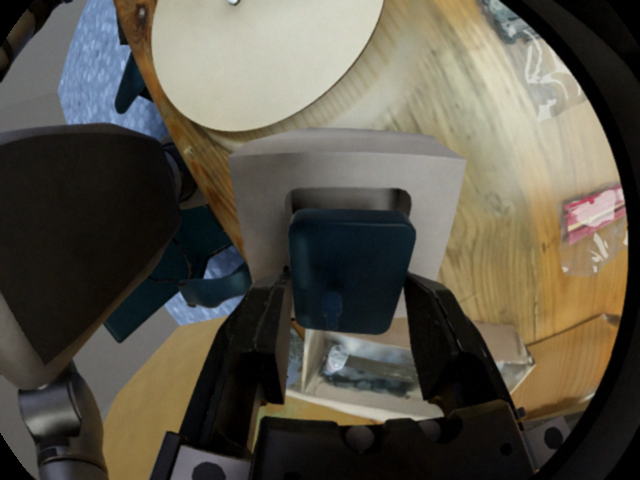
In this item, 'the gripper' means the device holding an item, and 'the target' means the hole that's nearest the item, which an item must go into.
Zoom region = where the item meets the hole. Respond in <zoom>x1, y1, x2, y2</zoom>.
<zoom>230, 110, 470, 350</zoom>
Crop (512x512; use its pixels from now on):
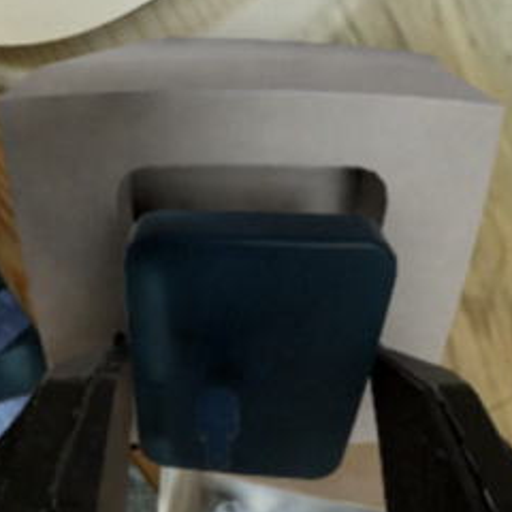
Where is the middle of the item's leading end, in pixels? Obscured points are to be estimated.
x=251, y=347
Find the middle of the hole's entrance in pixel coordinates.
x=249, y=310
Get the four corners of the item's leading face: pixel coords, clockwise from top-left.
x=128, y=208, x=387, y=215, x=337, y=444, x=143, y=442
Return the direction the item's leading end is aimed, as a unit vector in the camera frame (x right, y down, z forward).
[0.03, -0.51, 0.86]
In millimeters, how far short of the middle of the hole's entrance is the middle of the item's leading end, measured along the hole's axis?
7.9 mm
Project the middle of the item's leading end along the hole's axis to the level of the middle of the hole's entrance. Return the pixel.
x=249, y=323
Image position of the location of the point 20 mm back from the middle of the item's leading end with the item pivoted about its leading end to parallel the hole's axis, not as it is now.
x=257, y=422
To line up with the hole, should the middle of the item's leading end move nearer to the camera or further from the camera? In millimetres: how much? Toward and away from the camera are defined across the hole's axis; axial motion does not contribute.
3.4 mm nearer
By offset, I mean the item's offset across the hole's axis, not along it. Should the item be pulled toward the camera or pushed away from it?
pulled
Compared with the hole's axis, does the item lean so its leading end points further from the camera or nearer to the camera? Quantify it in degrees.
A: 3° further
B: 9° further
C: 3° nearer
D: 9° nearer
A
